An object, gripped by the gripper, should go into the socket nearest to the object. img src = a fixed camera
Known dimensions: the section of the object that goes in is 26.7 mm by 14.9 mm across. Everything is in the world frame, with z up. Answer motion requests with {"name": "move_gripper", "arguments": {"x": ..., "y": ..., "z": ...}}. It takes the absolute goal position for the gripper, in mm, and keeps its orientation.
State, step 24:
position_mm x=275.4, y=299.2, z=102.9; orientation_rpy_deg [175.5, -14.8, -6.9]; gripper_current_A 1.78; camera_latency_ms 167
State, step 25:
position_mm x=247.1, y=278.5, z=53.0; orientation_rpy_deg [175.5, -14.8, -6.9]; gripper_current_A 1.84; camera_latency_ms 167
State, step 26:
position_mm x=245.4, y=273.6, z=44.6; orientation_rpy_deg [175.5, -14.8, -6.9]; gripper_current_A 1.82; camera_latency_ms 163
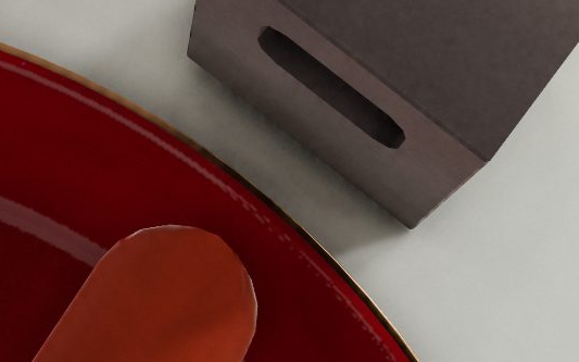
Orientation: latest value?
[175.5, -14.8, -6.9]
